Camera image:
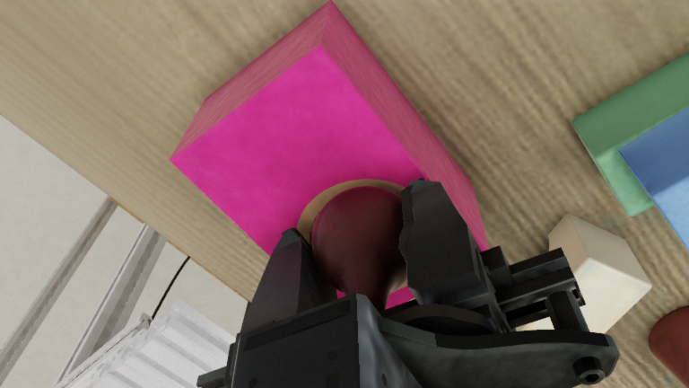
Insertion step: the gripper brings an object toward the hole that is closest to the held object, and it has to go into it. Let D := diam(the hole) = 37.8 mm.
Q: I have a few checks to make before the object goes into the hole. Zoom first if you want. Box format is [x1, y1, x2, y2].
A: [170, 80, 470, 380]
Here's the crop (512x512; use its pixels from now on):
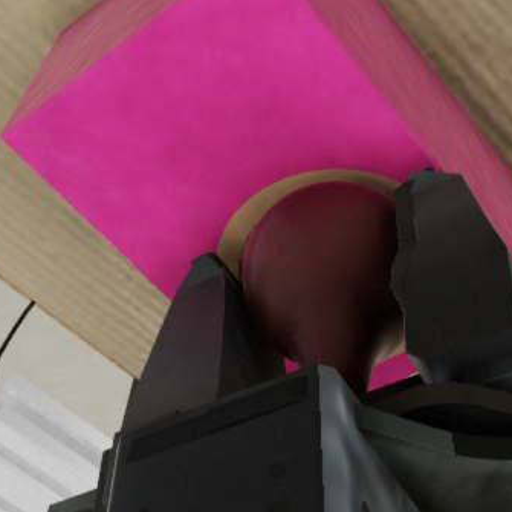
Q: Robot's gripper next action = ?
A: Shift the object 9 mm further from the camera. Then guide it straight in.
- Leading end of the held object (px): [336, 246]
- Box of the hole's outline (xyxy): [239, 190, 437, 350]
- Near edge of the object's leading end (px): [337, 176]
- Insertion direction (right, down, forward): [0.04, -0.54, 0.84]
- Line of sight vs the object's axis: 35 deg
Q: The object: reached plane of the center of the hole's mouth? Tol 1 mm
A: No
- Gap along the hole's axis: 3 mm
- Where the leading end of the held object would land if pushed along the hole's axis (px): [336, 236]
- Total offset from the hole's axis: 9 mm
